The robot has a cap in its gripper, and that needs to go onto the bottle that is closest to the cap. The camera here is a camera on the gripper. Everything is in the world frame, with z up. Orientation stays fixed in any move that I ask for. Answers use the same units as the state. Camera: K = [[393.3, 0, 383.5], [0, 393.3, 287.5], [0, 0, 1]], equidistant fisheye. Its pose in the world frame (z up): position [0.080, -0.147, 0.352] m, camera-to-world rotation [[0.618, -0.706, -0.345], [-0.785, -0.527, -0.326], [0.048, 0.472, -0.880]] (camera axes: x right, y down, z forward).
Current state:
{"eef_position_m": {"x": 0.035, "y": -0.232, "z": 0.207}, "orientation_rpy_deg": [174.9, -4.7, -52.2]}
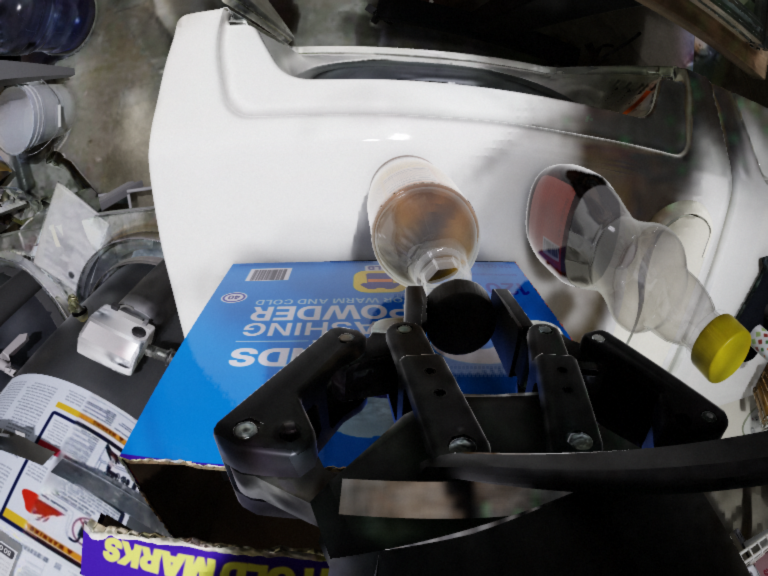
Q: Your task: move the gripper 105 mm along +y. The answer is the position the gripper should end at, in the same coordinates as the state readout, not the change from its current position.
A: {"x": 0.035, "y": -0.127, "z": 0.207}
